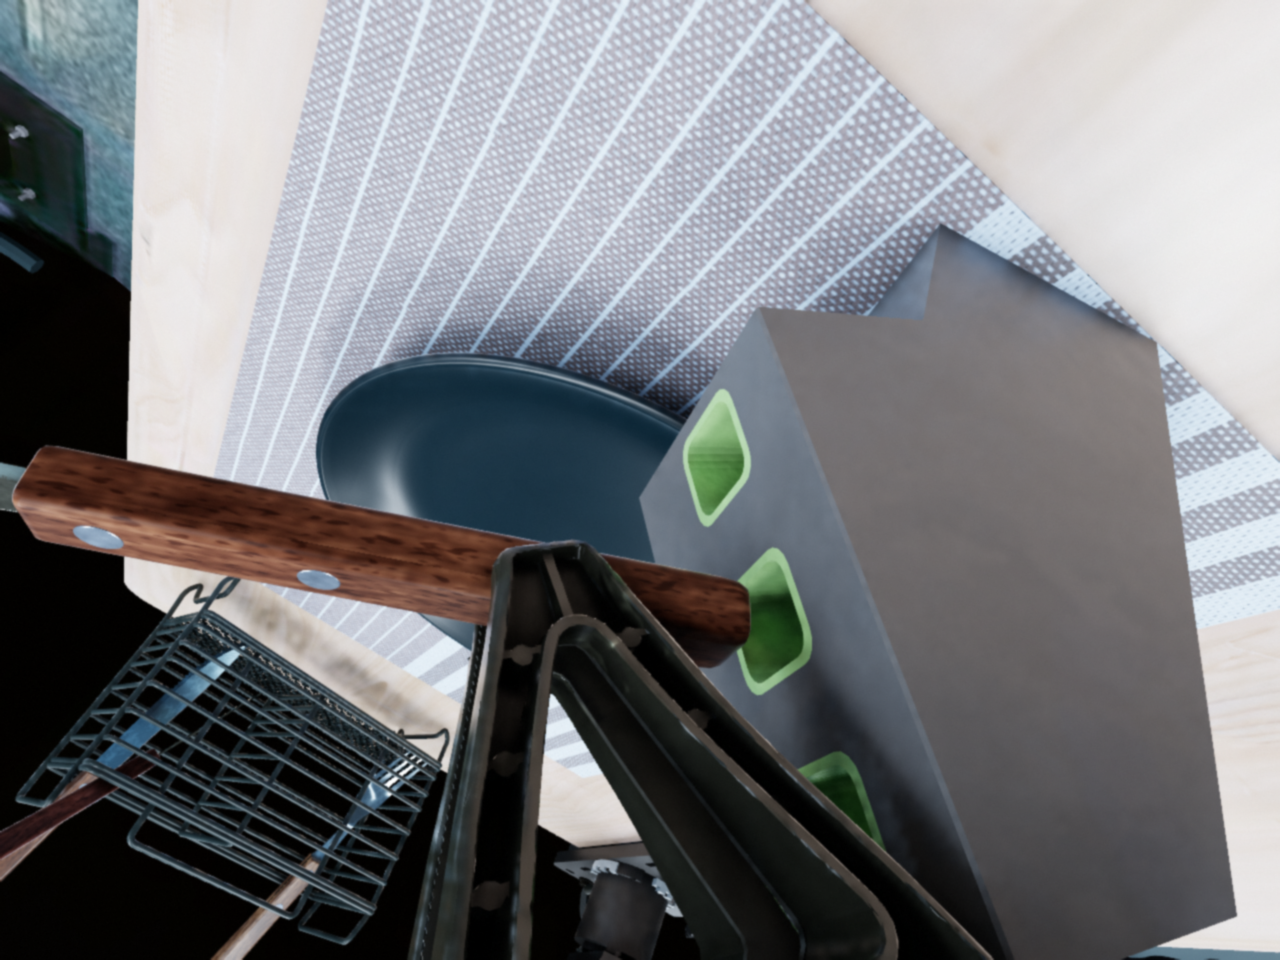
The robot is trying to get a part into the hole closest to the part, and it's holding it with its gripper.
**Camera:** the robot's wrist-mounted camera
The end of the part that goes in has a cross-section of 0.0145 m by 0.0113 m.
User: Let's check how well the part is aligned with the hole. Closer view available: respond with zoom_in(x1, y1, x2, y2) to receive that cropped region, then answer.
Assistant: zoom_in(670, 490, 920, 740)
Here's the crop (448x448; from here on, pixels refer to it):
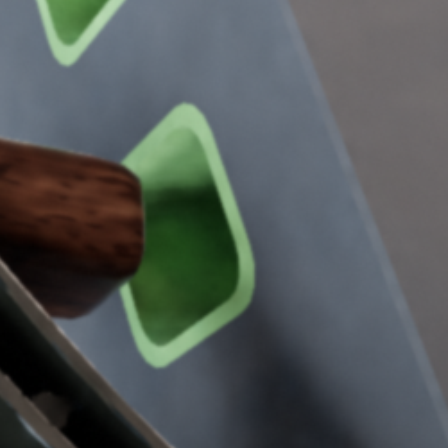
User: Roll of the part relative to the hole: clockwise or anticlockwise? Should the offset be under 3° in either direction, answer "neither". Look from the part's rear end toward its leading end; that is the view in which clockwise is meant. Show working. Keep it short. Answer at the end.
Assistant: Across its leading end, its midline runs from (116, 194) to (118, 301)
Matched to the hole, that would run from (116, 194) to (118, 301)
So it's rolled about 0°
Answer: neither
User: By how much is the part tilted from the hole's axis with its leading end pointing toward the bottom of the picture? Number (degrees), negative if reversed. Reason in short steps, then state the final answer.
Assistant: Leading end at (117, 246)
10 mm back along its center line: (12, 226)
If it were straight, that would be at (16, 256)
The difference has a component of 30.4 px toward the top of the picture
At about 11.67 px/mm, that's 30.4 / 11.67 = 2.6 mm
Its rear end leans asin(2.6 / 10) = 15° that way, so its leading end points toward the bottom of the picture
Answer: 15
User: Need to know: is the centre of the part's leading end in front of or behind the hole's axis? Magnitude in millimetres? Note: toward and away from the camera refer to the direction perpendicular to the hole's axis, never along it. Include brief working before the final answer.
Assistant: Leading end at (117, 246), hole at (169, 238)
Gap along the axis ≈ 9.6 mm
Pushed straight in, it lands at (208, 237)
Its miss has a component of 38.3 px toward the viewer
Scale that way ≈ 5.63 px/mm
Offset = 38.3 / 5.63 = 6.8 mm
Answer: in front, 6.8 mm
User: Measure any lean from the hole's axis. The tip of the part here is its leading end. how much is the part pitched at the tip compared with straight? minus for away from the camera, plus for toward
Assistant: +6°
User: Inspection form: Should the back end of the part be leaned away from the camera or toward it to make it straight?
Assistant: The back end should be leaned 6° toward the camera.
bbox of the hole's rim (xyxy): [103, 111, 249, 357]
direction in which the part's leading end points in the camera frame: [0.95, 0.22, 0.23]
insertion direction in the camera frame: [0.92, -0.01, 0.38]
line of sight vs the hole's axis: 59°
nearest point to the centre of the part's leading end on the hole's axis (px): (82, 246)
